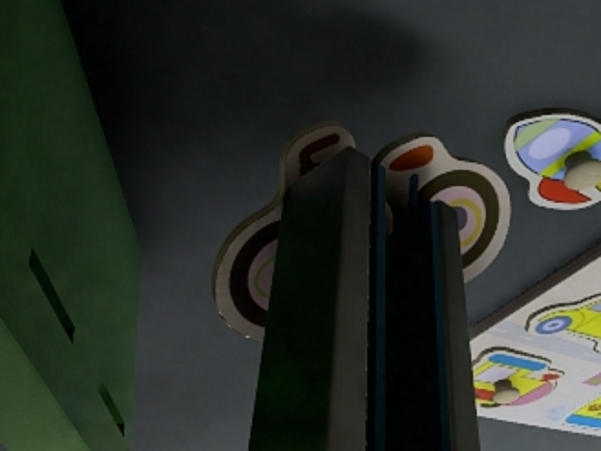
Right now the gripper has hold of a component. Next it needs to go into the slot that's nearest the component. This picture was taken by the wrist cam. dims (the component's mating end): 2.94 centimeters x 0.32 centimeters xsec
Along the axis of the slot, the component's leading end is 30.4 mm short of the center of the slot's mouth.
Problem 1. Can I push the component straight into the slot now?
No. Tilt the component's back end 8 degrees down in the image and 13 degrees closer to the camera, pivoting on its leading end. Turn it 28 degrees counterclockwise, as seen from its back end. Move the component 2 mm up in the image and 3 mm closer to the camera. Then guide it straight in.
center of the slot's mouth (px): [53, 298]
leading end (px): [213, 292]
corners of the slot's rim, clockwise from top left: [32, 245], [74, 327], [72, 344], [28, 264]
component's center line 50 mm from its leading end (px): [429, 238]
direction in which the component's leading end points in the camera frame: [-0.93, 0.18, -0.34]
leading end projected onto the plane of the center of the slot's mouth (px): [58, 309]
